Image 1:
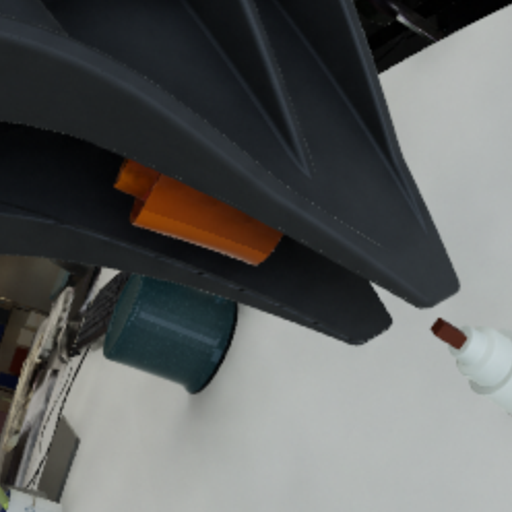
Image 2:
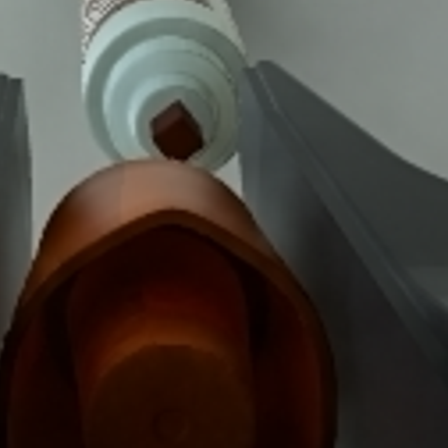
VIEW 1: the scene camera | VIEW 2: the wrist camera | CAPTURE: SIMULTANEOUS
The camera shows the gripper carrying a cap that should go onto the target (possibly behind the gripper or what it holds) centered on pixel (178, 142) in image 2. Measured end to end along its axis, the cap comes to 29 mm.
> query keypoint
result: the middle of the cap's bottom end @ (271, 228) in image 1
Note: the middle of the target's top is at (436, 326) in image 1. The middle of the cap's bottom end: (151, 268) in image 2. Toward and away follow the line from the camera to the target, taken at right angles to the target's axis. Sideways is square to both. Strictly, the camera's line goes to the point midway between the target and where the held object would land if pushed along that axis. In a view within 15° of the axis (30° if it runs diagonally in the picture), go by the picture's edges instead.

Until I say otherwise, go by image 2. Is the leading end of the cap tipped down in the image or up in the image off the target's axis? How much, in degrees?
0.0°
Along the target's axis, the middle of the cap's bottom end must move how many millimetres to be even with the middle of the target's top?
43.5 mm
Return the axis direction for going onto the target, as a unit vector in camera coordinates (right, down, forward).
[-0.04, -0.18, 0.98]
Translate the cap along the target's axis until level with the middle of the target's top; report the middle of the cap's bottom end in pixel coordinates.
(136, 128)
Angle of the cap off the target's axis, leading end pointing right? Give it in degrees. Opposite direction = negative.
-0.1
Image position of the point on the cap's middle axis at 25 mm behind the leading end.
(165, 401)
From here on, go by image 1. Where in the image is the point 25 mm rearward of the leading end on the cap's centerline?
(144, 171)
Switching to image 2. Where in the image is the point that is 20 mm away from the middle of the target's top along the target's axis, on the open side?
(190, 199)
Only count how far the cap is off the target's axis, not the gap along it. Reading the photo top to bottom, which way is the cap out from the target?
Toward the top
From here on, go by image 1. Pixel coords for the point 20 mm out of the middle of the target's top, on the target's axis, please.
(363, 284)
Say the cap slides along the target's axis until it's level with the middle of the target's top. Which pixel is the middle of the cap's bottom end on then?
(448, 326)
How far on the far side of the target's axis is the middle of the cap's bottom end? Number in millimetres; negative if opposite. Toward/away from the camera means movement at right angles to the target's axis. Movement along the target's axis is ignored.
-3.8
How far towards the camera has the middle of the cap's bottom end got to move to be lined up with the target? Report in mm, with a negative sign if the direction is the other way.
-3.8
